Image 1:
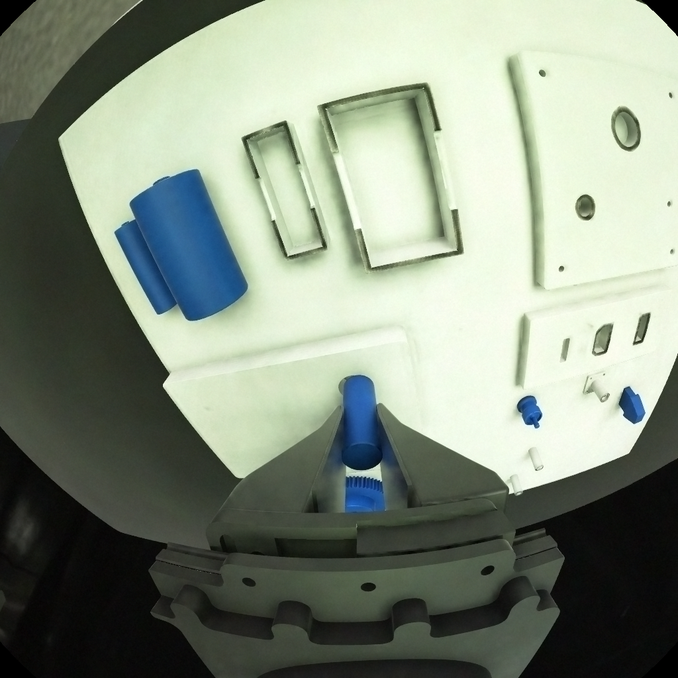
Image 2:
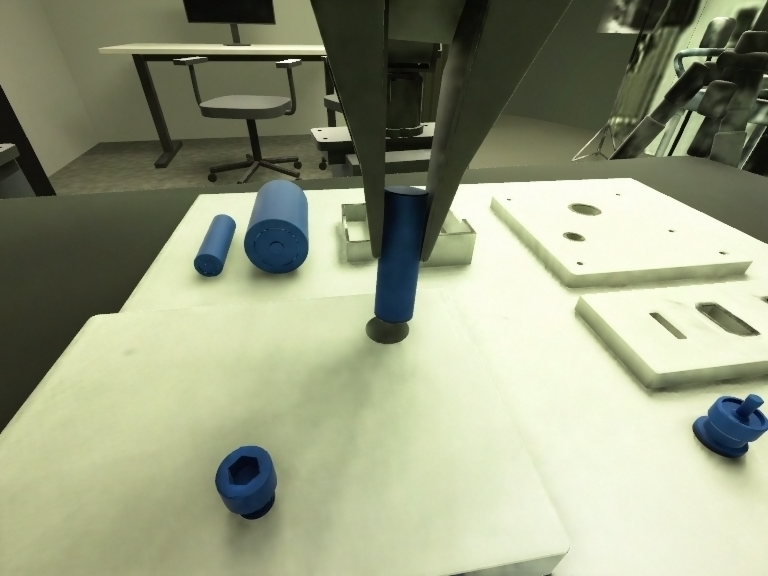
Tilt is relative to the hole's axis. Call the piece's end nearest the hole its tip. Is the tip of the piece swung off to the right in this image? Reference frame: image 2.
No.
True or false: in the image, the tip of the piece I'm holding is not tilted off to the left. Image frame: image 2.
False
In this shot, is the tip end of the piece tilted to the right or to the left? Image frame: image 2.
It's tilted to the left.
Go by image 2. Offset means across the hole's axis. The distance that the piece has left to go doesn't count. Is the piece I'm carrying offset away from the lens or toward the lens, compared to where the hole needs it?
It's offset away from the lens.
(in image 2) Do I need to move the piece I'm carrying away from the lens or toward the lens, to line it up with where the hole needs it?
I need to move it toward the lens.
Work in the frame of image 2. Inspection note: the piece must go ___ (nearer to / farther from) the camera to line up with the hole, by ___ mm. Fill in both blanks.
Nearer to, 4 mm
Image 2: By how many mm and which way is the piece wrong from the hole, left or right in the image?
2 mm right
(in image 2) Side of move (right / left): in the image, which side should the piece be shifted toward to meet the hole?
Left
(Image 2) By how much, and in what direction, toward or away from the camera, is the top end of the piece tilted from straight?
10.1° away from the camera
